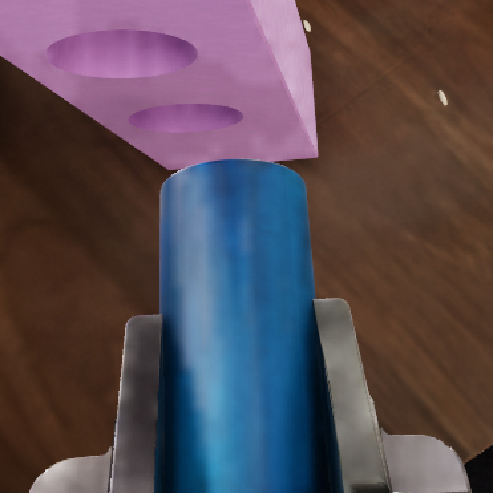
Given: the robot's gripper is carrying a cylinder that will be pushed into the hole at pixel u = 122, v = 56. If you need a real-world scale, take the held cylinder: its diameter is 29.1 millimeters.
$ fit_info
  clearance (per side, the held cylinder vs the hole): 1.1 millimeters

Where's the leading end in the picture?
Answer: (233, 187)
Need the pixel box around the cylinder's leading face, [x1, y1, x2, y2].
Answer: [160, 156, 305, 214]
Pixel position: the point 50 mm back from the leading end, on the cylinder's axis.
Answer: (244, 456)
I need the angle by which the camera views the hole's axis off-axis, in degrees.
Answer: 71°
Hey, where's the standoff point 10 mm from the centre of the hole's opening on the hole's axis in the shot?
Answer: (123, 102)
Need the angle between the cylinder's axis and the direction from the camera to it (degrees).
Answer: 67°
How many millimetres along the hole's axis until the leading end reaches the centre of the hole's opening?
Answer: 28.5 mm
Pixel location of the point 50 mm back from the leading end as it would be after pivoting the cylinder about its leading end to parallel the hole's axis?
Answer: (246, 455)
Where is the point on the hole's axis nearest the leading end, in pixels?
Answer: (124, 192)
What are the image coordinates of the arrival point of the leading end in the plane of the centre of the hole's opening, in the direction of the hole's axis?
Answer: (226, 52)
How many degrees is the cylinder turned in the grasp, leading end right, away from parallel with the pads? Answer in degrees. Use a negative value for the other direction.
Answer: 1
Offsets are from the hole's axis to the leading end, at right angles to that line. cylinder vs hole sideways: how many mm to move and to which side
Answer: 21.6 mm, left
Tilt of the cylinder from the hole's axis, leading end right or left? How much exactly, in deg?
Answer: Right, 1°
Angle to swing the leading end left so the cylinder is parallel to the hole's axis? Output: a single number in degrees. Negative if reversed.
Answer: 1
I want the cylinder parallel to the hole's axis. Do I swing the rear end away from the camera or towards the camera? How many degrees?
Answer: Away, 14°
